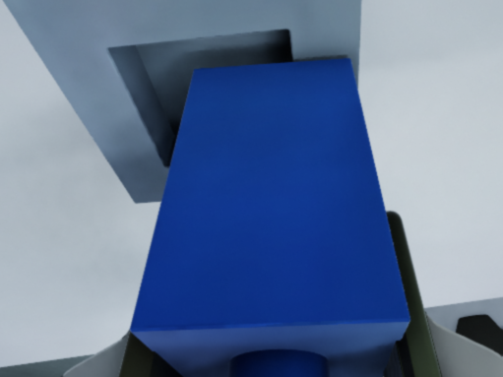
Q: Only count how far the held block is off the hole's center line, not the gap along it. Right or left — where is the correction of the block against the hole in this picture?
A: Left
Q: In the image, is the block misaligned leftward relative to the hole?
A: No
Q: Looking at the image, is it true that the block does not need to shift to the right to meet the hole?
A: Yes
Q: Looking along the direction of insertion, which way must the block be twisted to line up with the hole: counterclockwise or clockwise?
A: counterclockwise
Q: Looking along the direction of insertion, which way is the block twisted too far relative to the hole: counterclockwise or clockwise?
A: clockwise
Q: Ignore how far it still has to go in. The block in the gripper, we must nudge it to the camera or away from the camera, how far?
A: To the camera, 1 mm.
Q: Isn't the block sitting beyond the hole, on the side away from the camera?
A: Yes
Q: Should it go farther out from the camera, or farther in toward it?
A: Farther in toward the camera, 1 mm.
